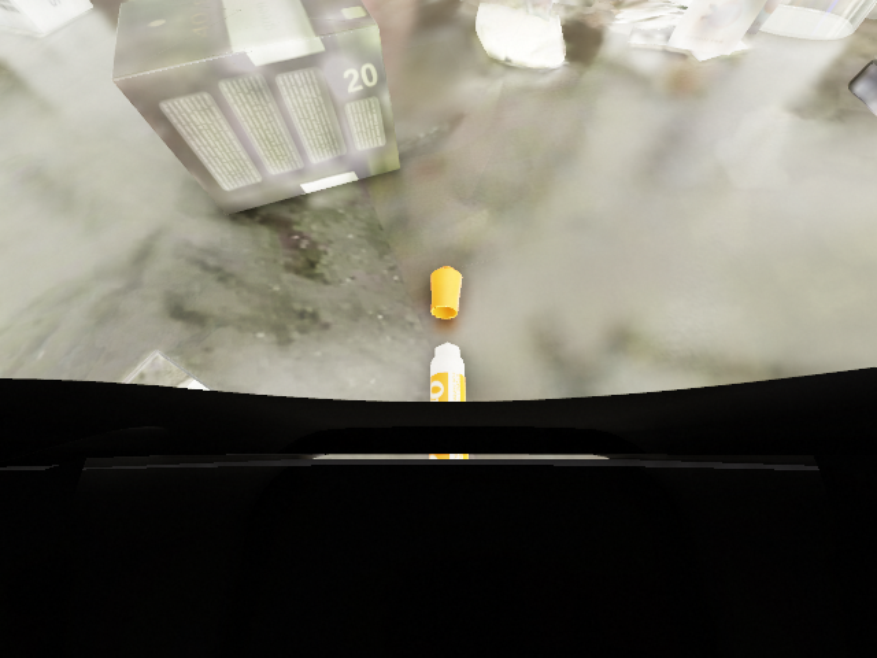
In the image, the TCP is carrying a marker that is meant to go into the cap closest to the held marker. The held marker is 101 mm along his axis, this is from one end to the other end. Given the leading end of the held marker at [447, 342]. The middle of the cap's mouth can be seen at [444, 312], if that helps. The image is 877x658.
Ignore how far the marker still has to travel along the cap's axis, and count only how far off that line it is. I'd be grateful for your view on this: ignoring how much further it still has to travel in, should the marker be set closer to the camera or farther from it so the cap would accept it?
farther

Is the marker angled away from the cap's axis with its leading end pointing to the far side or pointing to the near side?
far side

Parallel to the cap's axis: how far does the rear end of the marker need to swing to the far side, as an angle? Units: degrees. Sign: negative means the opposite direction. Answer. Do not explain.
+5

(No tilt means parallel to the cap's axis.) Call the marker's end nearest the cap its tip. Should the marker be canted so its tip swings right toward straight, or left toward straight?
Right
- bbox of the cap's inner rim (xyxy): [432, 306, 456, 318]
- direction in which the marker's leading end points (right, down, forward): [0.00, -0.86, 0.50]
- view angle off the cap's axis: 61°
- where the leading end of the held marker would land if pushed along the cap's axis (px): [448, 310]
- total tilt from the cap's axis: 6°
